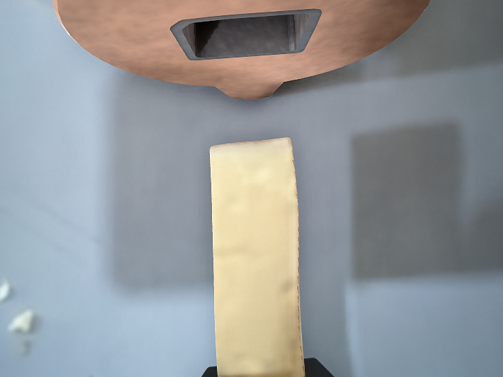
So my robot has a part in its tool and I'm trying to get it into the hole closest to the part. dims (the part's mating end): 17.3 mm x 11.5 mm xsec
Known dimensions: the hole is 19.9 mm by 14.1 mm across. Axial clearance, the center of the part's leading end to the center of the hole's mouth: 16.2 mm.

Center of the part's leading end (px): [252, 140]

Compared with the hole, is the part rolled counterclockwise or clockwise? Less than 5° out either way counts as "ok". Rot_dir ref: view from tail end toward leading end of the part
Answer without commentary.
Counterclockwise
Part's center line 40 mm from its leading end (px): [266, 336]

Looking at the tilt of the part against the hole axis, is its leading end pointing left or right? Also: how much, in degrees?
Left, 1°
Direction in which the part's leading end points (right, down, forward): [-0.07, -1.00, -0.01]
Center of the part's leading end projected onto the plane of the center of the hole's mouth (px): [247, 60]
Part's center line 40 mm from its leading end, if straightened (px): [264, 336]
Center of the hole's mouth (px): [245, 38]

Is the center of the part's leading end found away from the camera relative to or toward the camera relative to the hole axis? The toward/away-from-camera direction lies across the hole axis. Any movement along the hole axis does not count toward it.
Away

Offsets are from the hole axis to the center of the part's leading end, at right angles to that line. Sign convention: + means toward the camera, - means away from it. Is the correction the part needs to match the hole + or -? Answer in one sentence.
The correction is +.

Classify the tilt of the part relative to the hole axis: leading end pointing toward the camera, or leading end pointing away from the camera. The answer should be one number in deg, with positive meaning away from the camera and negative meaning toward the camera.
0

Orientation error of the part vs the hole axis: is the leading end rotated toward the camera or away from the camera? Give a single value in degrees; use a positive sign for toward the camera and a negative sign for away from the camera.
0
